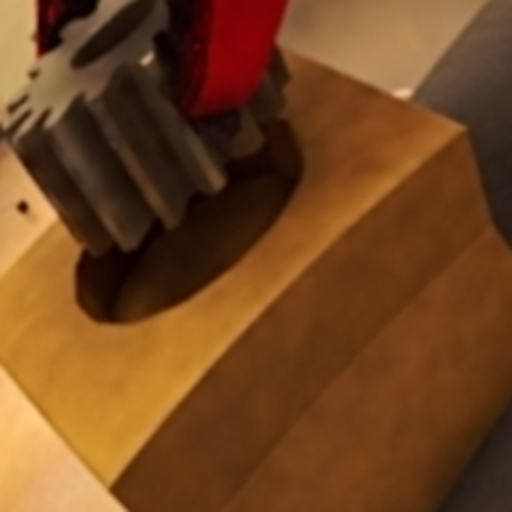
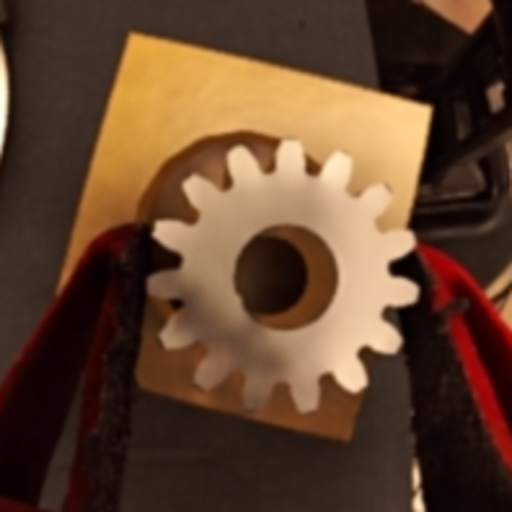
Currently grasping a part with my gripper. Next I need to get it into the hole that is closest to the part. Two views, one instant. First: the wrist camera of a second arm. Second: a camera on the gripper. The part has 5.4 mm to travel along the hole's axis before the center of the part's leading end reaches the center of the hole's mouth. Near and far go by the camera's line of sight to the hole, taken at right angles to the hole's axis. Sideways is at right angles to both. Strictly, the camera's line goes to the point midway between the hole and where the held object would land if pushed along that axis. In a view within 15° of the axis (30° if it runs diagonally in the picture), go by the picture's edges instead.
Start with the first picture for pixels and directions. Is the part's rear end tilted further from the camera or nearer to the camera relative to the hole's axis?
further

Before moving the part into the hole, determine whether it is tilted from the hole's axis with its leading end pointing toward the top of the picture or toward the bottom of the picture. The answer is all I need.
up

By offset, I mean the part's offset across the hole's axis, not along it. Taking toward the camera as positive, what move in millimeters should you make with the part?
8 mm

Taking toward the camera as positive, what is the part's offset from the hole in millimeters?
-8 mm
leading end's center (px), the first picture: (180, 151)
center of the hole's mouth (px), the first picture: (185, 211)
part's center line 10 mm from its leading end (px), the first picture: (153, 105)
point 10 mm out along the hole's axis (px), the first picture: (161, 164)
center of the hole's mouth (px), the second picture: (240, 239)
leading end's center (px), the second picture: (268, 275)
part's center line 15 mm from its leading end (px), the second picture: (278, 276)
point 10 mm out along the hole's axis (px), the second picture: (238, 239)
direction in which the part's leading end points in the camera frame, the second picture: [-0.02, 0.18, 0.98]
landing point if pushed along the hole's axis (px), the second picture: (268, 274)
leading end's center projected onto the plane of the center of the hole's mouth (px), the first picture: (192, 176)
